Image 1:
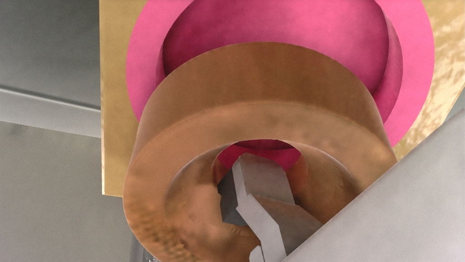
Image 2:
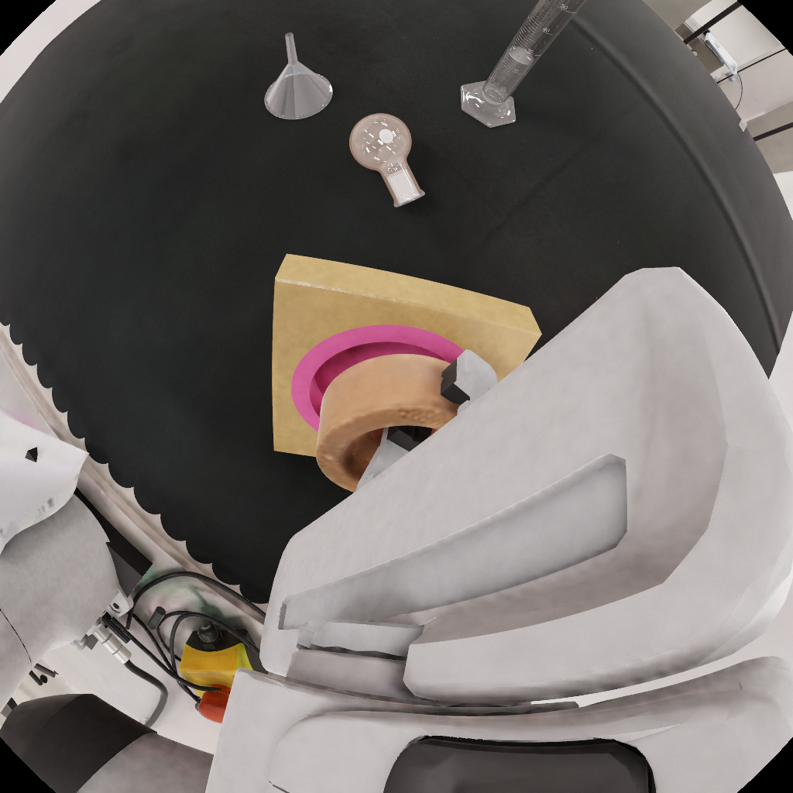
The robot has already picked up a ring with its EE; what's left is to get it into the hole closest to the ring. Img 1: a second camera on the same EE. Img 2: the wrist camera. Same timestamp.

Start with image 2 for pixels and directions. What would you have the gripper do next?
Shift the ring 0.8 cm to the left and 1.1 cm away from the viewer. Then slide it straight in.
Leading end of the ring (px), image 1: (258, 146)
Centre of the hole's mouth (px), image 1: (277, 90)
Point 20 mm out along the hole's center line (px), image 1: (281, 125)
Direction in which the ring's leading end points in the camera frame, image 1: [0.01, -0.63, 0.77]
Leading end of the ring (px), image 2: (401, 411)
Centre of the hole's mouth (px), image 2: (386, 400)
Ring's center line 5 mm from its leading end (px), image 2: (402, 419)
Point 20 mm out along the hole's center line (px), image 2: (386, 430)
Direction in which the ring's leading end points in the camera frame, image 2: [-0.02, -0.75, 0.66]
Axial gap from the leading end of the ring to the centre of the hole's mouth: 1.7 cm
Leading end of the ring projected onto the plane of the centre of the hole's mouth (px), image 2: (400, 387)
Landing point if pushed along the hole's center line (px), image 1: (257, 117)

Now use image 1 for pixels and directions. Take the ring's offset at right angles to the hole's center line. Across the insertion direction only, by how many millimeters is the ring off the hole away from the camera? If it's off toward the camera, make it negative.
+11 mm

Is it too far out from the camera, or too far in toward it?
Too far out from the camera, 11 mm.
